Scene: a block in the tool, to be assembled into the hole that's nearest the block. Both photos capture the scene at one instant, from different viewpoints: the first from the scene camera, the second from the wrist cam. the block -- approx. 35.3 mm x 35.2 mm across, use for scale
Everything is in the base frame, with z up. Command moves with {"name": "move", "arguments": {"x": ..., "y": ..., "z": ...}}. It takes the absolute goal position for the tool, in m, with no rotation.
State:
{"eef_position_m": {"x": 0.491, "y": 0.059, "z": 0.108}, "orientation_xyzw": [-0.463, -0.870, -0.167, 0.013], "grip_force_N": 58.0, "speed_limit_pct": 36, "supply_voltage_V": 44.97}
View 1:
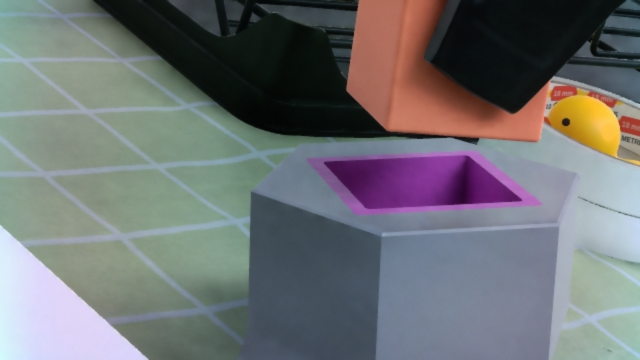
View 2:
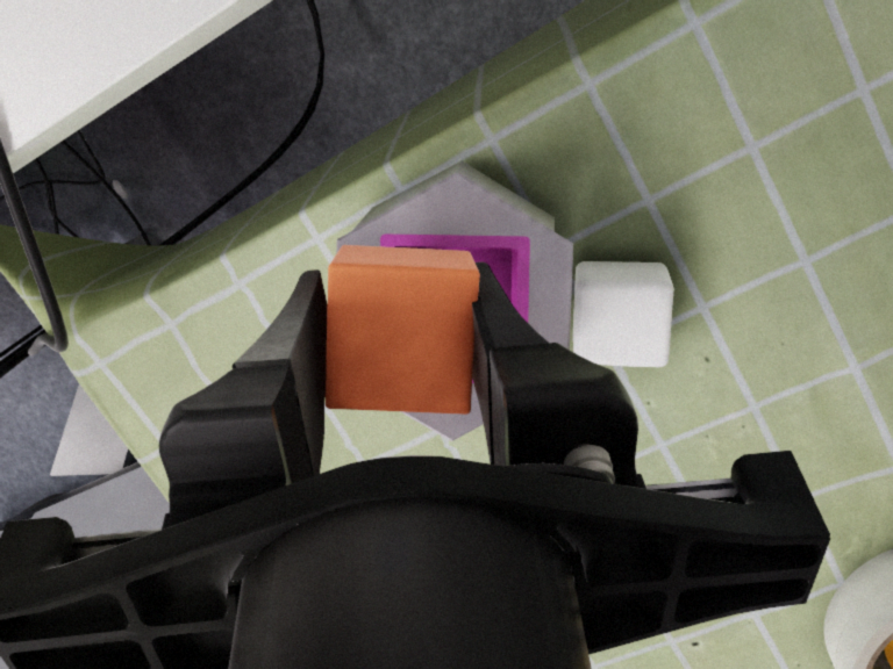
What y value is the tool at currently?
0.059 m
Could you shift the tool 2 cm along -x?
{"name": "move", "arguments": {"x": 0.471, "y": 0.059, "z": 0.108}}
